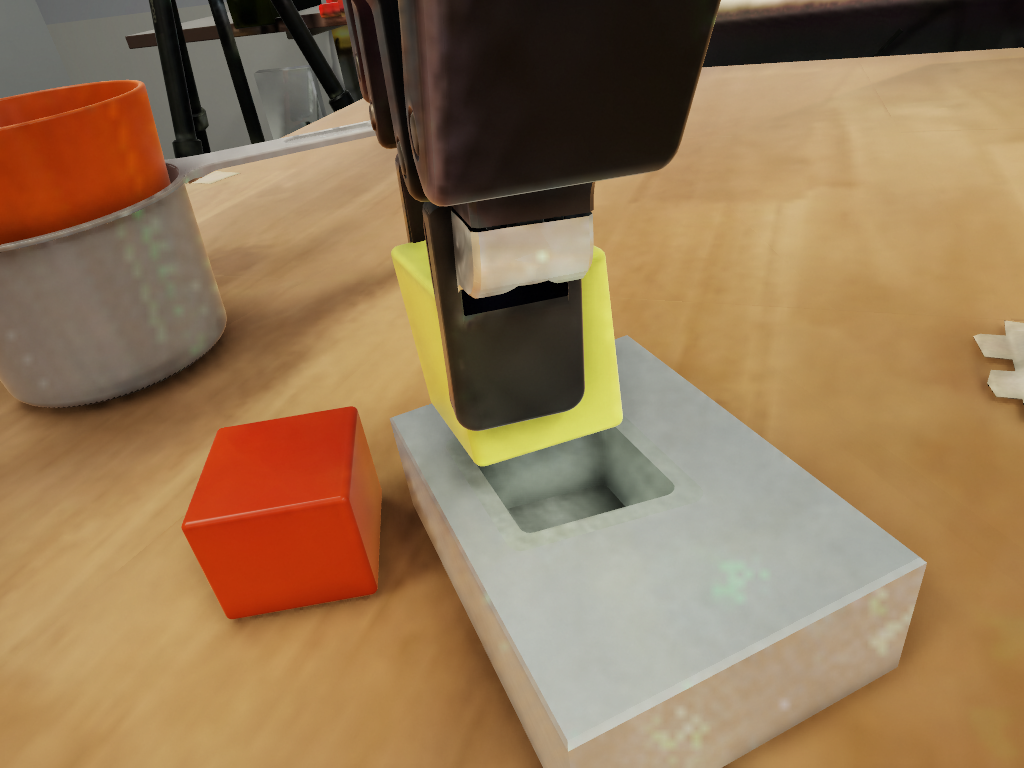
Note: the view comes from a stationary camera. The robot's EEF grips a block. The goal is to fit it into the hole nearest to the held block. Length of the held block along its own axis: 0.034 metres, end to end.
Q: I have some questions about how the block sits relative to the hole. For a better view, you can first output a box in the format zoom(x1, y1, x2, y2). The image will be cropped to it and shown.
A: zoom(280, 270, 710, 700)
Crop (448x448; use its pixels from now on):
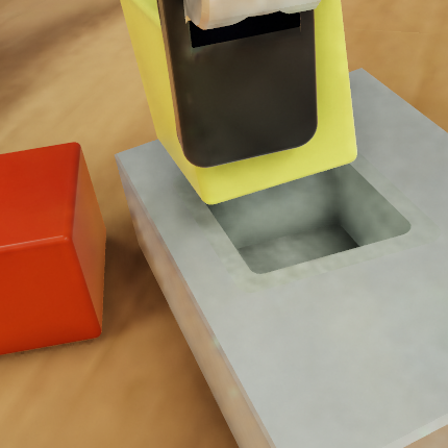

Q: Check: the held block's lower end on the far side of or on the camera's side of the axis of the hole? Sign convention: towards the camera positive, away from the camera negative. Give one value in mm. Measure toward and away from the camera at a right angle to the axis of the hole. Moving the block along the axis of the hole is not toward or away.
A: -6.4

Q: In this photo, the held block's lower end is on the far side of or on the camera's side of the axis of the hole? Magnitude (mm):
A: 6.4 mm to the far side

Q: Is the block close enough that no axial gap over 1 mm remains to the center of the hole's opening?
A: no

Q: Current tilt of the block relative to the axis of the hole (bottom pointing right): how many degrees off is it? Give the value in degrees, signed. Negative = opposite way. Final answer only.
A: 2

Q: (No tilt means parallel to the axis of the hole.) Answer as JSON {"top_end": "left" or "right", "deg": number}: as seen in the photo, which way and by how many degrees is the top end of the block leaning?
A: {"top_end": "left", "deg": 2}

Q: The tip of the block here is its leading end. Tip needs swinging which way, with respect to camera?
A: Away from the camera.

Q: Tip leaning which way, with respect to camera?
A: Toward the camera.
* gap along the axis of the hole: 9.4 mm
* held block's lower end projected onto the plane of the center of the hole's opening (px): (257,188)
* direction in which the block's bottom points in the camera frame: [0.17, 0.84, 0.51]
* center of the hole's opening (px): (296,204)
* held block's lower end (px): (251,149)
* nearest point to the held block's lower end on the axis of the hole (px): (292,164)
